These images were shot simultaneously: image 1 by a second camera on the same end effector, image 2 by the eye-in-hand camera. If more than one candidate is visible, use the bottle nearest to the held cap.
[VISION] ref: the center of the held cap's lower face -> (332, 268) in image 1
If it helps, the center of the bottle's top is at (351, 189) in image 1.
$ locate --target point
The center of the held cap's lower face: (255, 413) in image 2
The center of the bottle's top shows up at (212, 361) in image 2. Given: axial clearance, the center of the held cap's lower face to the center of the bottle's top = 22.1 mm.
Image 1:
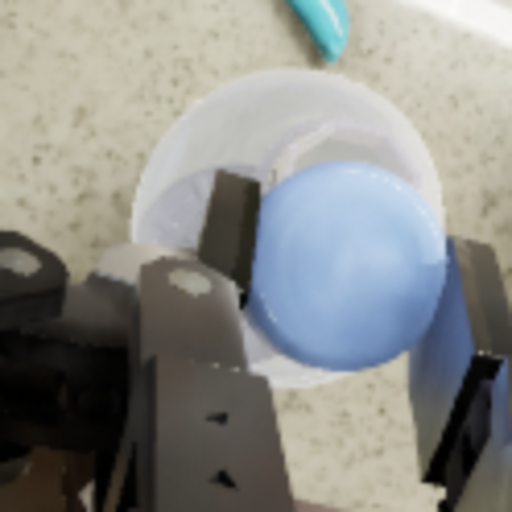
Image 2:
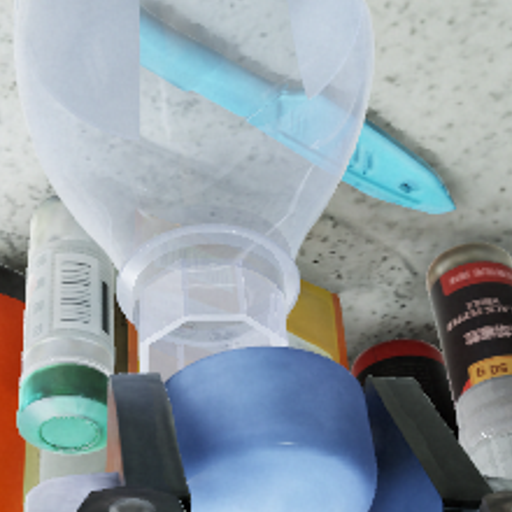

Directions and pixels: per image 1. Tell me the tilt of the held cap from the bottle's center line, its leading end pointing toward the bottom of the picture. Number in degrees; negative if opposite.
-1
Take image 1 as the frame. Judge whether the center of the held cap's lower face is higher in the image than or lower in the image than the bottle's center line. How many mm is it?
15.8 mm lower
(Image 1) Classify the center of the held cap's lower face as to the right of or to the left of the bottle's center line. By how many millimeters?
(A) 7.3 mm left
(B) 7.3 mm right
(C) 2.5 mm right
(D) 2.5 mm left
A
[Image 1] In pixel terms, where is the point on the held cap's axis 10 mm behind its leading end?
(342, 266)
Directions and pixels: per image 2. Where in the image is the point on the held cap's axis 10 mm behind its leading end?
(263, 472)
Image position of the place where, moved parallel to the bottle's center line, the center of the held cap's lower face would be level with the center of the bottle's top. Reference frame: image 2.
(243, 297)
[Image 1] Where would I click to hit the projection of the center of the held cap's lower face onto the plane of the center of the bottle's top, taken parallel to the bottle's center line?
(310, 275)
